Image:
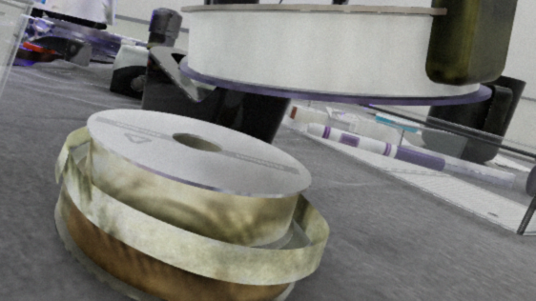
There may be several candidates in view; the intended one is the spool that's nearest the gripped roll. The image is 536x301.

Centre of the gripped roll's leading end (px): (314, 76)
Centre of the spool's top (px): (197, 141)
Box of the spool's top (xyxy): [87, 109, 311, 193]
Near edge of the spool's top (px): (170, 175)
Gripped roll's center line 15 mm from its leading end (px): (319, 27)
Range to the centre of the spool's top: 13.9 cm
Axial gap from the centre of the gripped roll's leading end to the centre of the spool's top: 33.7 mm
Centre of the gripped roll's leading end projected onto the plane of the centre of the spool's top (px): (283, 177)
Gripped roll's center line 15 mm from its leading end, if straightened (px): (328, 28)
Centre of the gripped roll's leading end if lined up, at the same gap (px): (220, 53)
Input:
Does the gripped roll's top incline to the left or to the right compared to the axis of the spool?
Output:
Left
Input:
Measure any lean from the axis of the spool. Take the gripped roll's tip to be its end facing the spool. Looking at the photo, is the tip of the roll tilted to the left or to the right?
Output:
To the right.
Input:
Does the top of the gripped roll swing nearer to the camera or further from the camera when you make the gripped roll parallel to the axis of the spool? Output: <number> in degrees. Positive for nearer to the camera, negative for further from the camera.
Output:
-5
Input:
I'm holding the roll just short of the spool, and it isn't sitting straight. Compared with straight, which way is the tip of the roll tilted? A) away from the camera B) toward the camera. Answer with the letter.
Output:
A
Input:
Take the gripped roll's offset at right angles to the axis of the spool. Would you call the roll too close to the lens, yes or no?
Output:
Yes
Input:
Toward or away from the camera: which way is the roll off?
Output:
Toward the camera
